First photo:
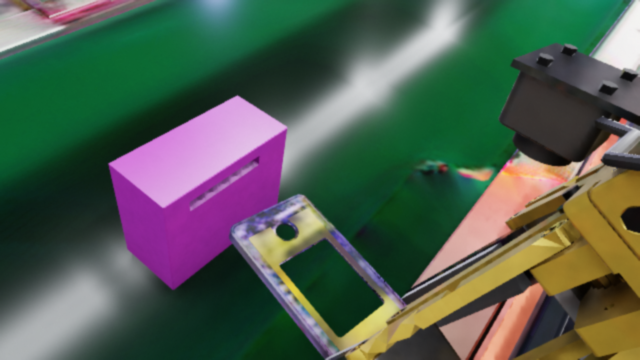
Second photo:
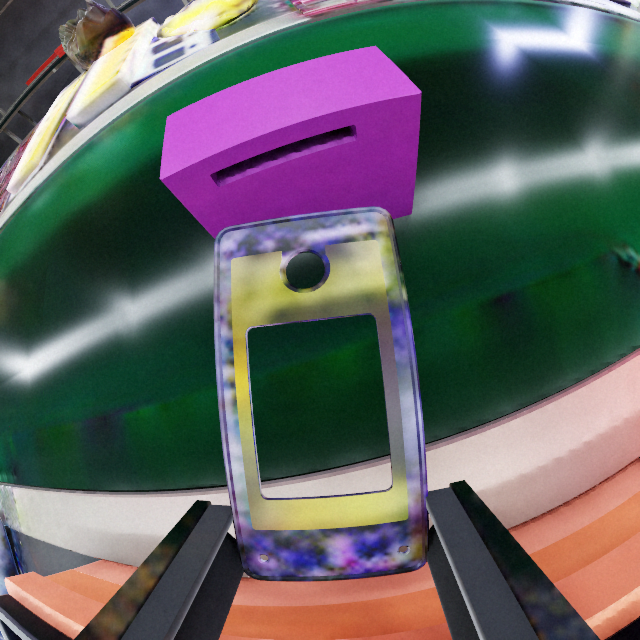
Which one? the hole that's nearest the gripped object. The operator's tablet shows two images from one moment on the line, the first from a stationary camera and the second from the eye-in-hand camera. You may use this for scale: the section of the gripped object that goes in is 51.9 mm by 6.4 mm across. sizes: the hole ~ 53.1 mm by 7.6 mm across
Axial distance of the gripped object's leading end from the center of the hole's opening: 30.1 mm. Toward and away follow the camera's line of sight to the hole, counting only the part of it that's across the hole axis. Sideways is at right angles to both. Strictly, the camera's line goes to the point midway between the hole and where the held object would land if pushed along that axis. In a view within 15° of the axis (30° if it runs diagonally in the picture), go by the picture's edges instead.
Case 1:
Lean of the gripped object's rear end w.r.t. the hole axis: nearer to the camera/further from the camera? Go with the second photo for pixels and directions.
further

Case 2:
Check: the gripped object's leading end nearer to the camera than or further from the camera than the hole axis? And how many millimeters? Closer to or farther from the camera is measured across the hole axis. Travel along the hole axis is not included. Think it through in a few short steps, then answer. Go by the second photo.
The second photo: leading end at [301, 218], hole at [283, 154]
The first photo: leading end at [265, 211], hole at [226, 182]
Let g be the gap along the axis, d the offset away from the second photo's camera, and s the offset to the right in the second photo
s ≈ -0.4 mm
In the second photo it looks 19.8 mm out along the axis: 0.65 g + 0.76 d = 19.8
In the first photo it looks 26.1 mm out along the axis: 0.87 g + 0.39 d + 0.31 s = 26.1
Solving: g = 29.9 mm, d = 0.4 mm
So: further, 0.4 mm

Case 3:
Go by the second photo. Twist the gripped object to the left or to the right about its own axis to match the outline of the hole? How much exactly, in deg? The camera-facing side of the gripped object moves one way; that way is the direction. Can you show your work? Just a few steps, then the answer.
Across its leading end, its midline runs from [222, 231] to [384, 209]
Matched to the hole, that would run from [224, 234] to [384, 206]
So it's rolled about 5° to the right
So: left, 5°

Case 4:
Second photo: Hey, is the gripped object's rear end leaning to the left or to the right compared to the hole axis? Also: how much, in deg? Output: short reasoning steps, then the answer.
Leading end at [301, 218]
50 mm back along its center line: [317, 394]
If it were straight, that would be at [349, 388]
The difference has a component of 33.5 px to the left
At about 4.07 px/mm, that's 33.5 / 4.07 = 8.2 mm
Its rear end leans asin(8.2 / 50) = 9° that way, so its leading end points to the right
So: left, 9°
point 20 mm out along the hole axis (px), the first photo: [252, 201]
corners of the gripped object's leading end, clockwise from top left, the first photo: [228, 225], [300, 192], [297, 199], [226, 233]
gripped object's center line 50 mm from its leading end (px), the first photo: [325, 280]
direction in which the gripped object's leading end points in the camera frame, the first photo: [-0.64, -0.66, 0.38]
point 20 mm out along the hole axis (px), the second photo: [295, 193]
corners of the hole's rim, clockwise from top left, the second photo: [209, 174], [355, 124], [357, 140], [218, 187]
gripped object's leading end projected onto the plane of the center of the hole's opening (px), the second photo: [282, 155]
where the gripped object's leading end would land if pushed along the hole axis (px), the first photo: [226, 182]

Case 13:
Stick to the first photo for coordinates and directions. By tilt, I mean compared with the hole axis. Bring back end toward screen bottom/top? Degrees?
Toward screen top, 11°

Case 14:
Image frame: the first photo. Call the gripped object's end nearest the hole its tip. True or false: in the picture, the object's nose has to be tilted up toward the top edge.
False

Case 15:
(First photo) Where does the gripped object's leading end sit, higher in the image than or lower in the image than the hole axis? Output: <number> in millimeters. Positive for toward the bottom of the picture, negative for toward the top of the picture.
0.5
